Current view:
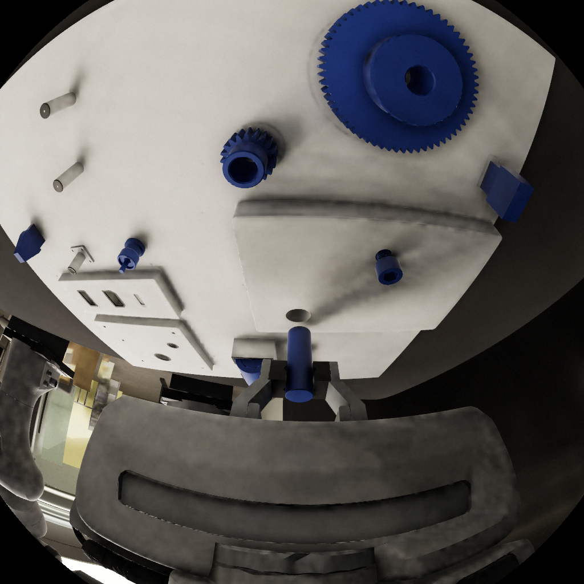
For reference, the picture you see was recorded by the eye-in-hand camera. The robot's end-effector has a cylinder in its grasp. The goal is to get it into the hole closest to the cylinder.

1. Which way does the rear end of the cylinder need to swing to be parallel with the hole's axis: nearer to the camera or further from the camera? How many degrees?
15 deg further

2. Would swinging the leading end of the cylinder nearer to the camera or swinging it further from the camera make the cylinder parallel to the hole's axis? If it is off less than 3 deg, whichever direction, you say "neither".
nearer

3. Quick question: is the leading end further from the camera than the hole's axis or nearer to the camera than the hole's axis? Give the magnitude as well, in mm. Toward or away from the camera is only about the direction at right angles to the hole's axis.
10.3 mm further

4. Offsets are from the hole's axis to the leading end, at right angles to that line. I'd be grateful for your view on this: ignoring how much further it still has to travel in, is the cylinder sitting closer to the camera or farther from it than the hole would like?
farther
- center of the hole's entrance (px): [298, 315]
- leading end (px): [299, 333]
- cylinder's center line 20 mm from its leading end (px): [299, 356]
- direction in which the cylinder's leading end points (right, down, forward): [0.02, -0.60, 0.80]
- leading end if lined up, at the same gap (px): [298, 326]
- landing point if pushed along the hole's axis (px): [299, 323]
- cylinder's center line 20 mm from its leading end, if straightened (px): [299, 360]
